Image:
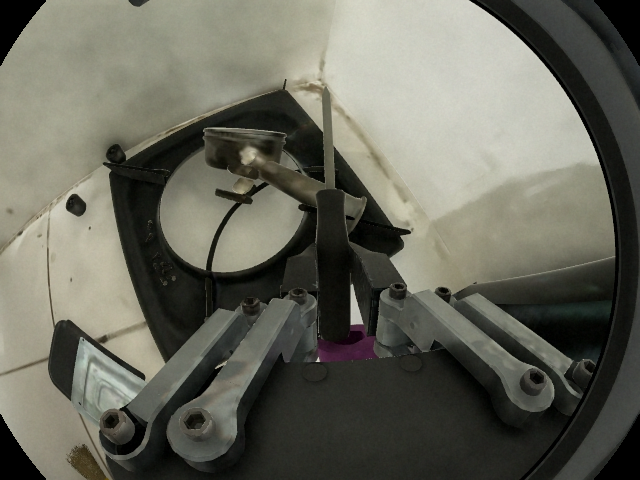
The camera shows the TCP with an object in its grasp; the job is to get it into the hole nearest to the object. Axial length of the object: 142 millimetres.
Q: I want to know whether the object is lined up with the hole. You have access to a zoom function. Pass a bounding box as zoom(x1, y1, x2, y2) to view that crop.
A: zoom(200, 190, 380, 370)
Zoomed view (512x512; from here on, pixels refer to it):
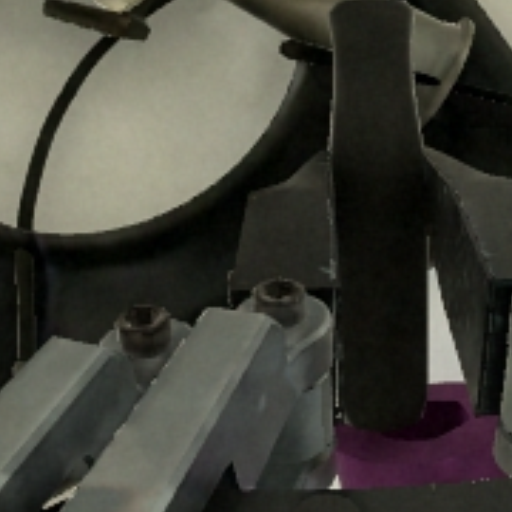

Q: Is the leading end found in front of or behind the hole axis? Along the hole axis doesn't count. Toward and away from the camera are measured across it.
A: in front
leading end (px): (381, 419)
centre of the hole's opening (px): (422, 419)
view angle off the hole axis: 65°
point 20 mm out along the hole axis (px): (408, 328)
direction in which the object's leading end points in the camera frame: [0.03, 1.00, 0.06]
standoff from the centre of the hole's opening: 2.9 mm
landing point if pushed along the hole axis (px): (384, 432)
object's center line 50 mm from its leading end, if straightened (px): (338, 170)
